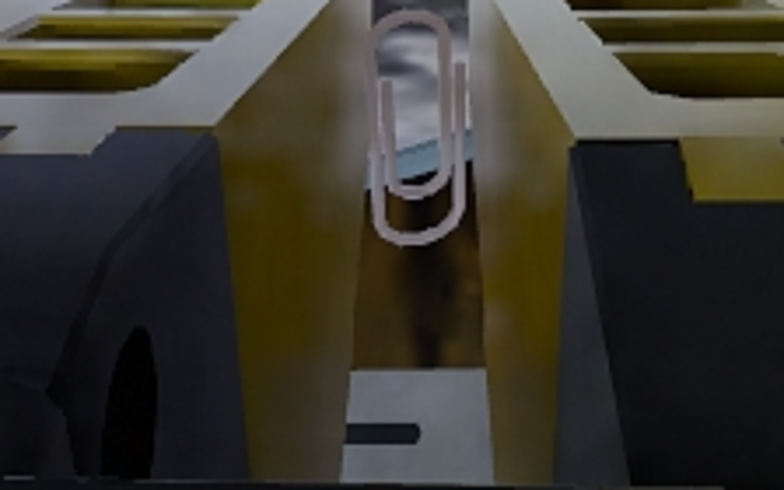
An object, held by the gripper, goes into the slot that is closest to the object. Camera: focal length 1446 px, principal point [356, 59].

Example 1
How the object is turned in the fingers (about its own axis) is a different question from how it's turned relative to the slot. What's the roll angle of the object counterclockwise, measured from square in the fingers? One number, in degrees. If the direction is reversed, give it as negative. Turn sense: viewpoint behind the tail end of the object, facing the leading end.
14

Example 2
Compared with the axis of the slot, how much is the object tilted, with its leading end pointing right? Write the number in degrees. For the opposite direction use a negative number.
-4

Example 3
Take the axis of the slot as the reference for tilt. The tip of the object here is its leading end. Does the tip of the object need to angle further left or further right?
Further right

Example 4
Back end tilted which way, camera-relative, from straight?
Toward the camera.

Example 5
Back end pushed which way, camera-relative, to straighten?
Away from the camera.

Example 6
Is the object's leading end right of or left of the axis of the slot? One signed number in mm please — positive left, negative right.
-7.6

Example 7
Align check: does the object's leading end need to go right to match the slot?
No

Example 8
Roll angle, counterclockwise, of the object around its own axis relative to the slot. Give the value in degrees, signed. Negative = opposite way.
16

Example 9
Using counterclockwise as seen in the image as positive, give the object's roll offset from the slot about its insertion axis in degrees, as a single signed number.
16

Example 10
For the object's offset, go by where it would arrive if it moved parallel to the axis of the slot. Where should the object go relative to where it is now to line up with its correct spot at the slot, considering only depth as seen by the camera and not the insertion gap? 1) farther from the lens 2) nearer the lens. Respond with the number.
2

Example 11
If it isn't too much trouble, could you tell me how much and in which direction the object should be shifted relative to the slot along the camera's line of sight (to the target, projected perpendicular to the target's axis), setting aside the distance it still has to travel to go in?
7.3 mm toward the camera
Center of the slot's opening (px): [371, 433]
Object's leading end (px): [420, 242]
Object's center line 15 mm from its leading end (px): [417, 131]
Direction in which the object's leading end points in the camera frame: [0.05, 0.69, 0.72]
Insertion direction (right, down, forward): [0.13, 0.71, 0.70]
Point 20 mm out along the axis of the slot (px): [342, 306]
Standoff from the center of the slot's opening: 17.0 mm
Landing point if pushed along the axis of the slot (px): [437, 352]
